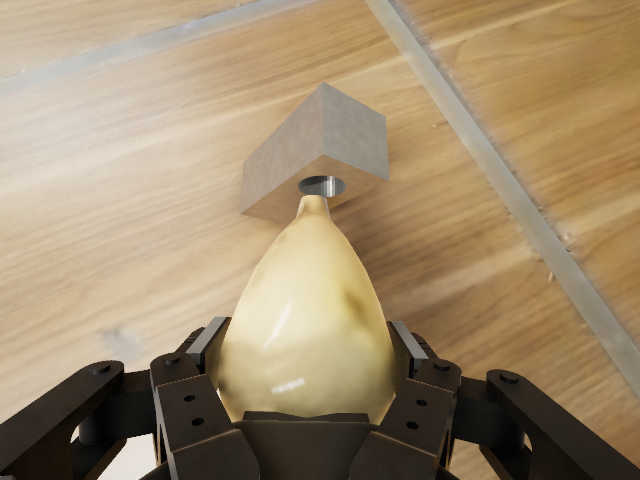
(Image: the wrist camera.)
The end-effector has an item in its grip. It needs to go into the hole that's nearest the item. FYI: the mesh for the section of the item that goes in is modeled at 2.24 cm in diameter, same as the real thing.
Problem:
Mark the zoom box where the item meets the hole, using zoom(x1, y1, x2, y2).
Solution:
zoom(230, 110, 500, 380)
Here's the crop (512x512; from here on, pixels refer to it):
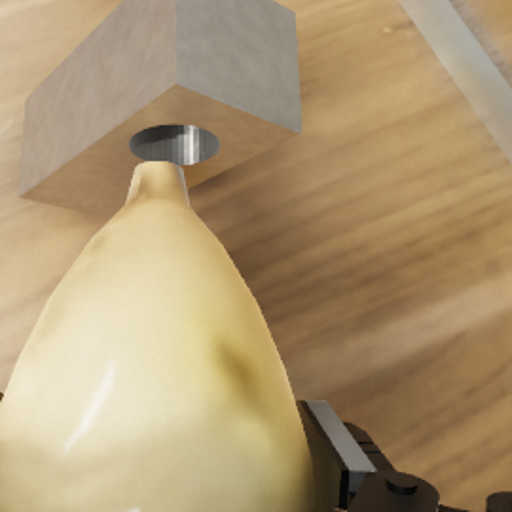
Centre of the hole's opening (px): (174, 146)
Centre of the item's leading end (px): (159, 167)
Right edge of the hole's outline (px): (220, 146)
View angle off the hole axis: 63.9°
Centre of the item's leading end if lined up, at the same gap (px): (174, 170)
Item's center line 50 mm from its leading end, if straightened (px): (156, 371)
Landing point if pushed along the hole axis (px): (159, 143)
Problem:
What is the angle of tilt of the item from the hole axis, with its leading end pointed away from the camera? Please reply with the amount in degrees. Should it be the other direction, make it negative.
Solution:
0.0
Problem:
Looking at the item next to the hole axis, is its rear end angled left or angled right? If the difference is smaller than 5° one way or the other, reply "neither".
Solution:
neither
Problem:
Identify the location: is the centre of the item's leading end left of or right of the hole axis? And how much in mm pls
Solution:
Left, 4 mm
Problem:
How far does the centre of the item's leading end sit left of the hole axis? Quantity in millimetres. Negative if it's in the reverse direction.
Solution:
4
